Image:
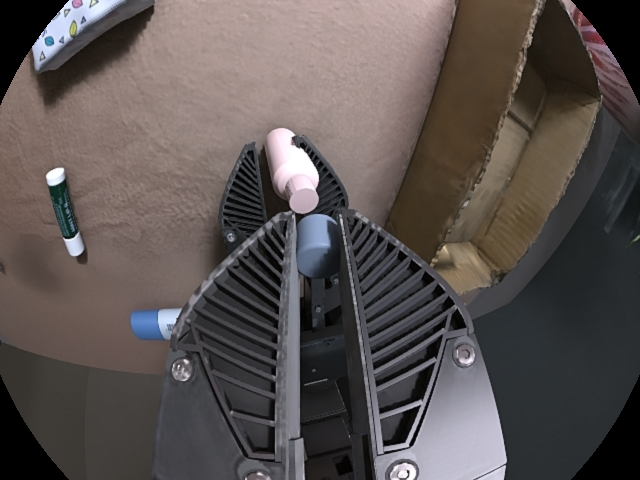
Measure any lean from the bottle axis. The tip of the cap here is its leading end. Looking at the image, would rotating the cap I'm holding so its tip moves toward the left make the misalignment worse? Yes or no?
No

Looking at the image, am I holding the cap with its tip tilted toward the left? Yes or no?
No

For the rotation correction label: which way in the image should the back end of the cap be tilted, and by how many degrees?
Right, 12°

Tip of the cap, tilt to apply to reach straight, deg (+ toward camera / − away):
5°

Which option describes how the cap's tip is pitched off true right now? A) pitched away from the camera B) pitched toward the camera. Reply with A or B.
A

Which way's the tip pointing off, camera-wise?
Away from the camera.

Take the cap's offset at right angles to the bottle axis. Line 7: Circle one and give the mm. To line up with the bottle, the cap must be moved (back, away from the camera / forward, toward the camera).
Forward, toward the camera, 2.0 mm

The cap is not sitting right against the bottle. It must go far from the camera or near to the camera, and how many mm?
Near to the camera, by 2.0 mm.

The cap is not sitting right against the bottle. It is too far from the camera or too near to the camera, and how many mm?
Too far from the camera, by 2.0 mm.
